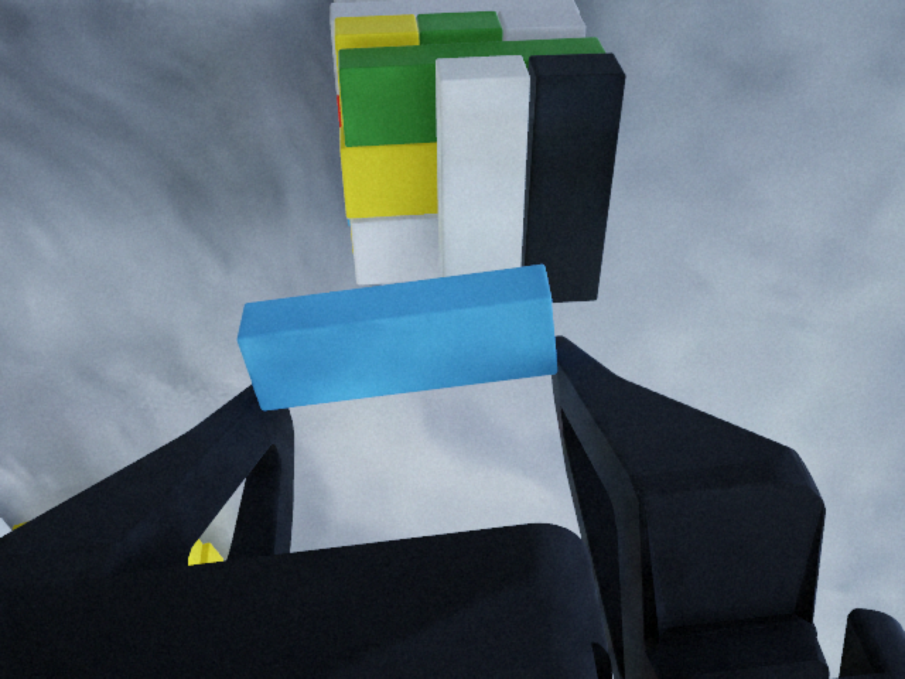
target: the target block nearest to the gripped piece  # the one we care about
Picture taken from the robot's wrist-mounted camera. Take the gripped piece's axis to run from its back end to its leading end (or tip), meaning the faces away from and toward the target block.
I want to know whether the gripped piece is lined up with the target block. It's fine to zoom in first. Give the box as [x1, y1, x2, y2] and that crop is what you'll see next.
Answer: [120, 50, 640, 570]
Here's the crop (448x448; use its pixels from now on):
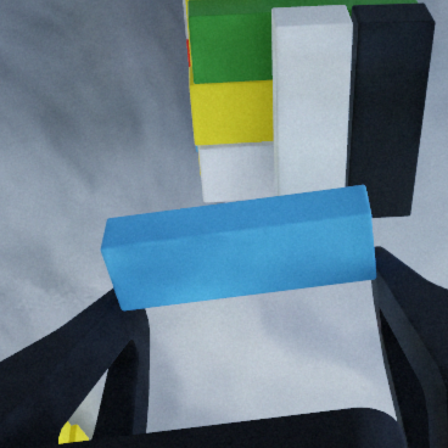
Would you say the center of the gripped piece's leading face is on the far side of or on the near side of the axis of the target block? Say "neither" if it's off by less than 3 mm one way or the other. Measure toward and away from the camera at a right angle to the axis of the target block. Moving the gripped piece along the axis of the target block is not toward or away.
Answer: Far side
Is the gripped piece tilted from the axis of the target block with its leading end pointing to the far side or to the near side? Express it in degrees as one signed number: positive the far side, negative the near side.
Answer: 1
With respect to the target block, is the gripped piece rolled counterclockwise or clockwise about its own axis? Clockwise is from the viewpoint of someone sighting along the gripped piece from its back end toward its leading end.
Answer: Counterclockwise
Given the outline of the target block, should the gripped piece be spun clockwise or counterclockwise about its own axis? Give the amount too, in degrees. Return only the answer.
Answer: Clockwise, 6°
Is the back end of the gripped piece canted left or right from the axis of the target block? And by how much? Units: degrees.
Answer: Left, 3°
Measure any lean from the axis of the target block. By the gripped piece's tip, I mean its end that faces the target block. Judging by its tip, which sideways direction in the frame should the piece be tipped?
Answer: Left
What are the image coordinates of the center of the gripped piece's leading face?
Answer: (241, 232)
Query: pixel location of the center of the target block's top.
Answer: (232, 114)
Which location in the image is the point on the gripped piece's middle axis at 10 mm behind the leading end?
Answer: (241, 264)
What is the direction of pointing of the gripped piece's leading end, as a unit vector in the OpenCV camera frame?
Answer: [-0.04, -0.62, 0.78]
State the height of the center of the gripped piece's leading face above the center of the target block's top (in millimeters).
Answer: 39 mm
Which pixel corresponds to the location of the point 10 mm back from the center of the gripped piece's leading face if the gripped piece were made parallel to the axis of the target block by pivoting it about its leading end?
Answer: (244, 265)
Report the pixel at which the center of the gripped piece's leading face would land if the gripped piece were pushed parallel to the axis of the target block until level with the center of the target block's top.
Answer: (232, 131)
